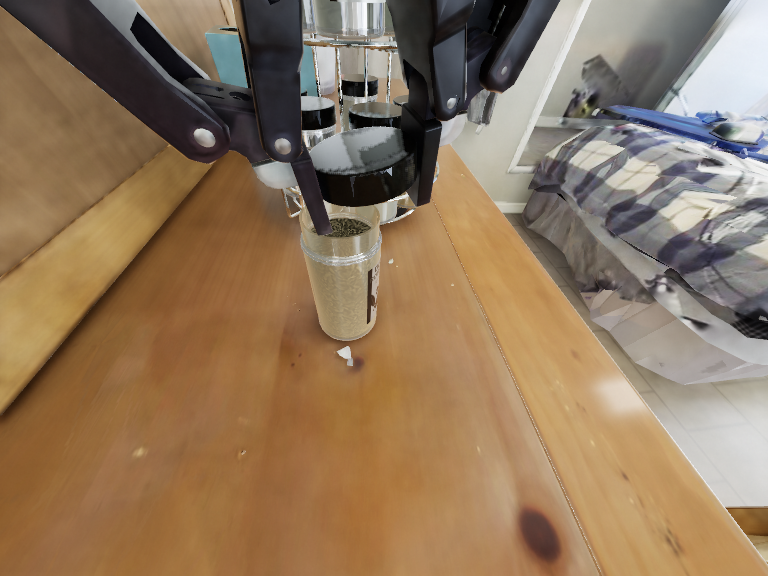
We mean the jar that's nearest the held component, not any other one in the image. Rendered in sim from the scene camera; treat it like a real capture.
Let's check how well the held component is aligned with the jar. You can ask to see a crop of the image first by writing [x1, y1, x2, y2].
[290, 50, 490, 250]
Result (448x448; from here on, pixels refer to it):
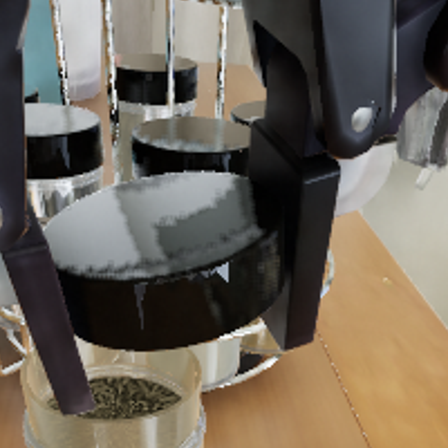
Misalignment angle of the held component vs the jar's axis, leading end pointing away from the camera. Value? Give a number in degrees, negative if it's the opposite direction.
+1
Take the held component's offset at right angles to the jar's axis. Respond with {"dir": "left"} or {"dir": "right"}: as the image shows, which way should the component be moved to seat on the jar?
{"dir": "left"}
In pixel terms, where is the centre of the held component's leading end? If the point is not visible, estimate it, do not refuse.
[170, 286]
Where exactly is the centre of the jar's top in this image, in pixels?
[112, 368]
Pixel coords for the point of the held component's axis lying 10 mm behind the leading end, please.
[161, 233]
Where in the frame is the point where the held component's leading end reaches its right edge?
[283, 267]
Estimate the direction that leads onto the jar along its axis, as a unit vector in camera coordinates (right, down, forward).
[-0.06, 0.66, 0.75]
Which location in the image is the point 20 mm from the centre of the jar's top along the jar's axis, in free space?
[105, 278]
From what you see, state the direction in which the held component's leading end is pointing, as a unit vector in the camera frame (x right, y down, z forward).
[0.12, 0.63, 0.77]
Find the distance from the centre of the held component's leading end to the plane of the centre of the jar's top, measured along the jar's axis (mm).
19.3 mm
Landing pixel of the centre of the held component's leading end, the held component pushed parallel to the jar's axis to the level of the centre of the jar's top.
[169, 372]
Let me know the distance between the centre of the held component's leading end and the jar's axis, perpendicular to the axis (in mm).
12.6 mm
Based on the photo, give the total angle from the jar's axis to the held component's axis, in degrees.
11°
